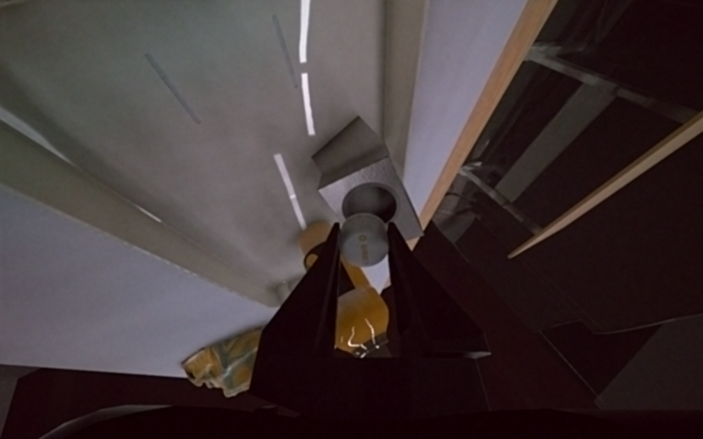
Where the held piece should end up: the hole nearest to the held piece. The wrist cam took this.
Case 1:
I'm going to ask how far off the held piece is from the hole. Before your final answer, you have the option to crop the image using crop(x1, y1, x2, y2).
crop(310, 190, 410, 290)
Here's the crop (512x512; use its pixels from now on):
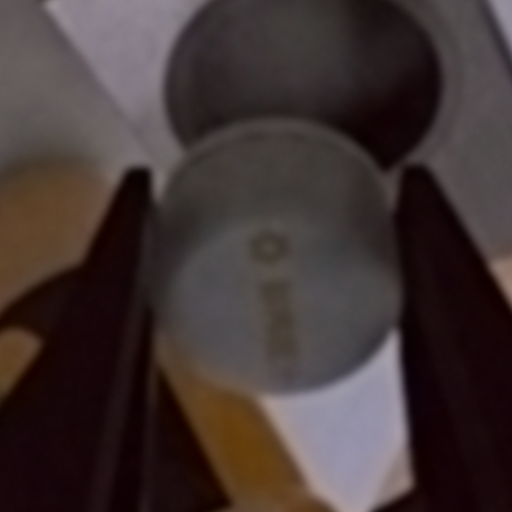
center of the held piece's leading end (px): (273, 216)
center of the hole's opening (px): (312, 94)
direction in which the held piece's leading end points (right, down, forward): [0.01, -0.54, 0.84]
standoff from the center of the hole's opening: 16.4 mm
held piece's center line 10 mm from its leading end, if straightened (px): (274, 269)
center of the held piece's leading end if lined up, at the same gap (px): (318, 169)
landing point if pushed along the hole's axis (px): (271, 141)
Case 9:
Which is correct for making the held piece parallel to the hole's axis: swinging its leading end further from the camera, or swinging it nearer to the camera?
nearer
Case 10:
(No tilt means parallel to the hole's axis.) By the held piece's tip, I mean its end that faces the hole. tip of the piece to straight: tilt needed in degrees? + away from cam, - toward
-6°
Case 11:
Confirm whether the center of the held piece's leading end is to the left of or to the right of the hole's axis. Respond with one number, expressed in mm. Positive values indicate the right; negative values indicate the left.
-6.2
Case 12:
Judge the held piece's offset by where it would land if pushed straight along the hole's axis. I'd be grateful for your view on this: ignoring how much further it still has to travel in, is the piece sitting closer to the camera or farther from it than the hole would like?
farther
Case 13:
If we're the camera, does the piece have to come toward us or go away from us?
toward us
